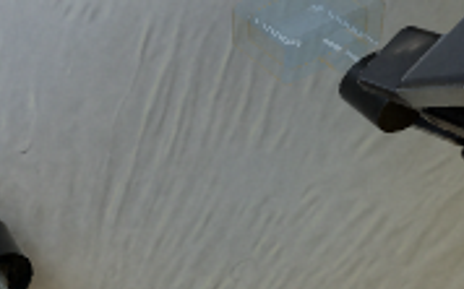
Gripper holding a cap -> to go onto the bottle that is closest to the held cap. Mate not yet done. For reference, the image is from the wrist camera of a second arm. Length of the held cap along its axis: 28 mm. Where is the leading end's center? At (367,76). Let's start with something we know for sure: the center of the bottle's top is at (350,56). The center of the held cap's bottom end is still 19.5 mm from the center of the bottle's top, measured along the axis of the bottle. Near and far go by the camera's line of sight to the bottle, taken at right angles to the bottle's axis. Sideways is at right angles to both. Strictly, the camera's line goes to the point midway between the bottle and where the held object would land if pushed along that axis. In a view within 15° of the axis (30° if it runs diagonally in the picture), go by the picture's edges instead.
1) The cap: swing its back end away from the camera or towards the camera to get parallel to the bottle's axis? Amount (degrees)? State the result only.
towards, 2 degrees

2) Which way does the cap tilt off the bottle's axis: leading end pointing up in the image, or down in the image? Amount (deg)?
up, 1 degree

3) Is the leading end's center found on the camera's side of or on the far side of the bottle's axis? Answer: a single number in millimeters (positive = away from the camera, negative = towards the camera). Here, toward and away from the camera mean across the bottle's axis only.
-3.0

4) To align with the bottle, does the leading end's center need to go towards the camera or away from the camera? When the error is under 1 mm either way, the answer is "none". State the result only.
away

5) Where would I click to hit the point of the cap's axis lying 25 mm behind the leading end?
(404,104)

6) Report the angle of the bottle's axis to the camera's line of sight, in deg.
40 degrees

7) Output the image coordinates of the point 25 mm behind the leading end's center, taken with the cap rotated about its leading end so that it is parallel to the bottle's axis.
(404,102)

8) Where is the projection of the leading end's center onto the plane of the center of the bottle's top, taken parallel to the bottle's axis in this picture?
(340,58)
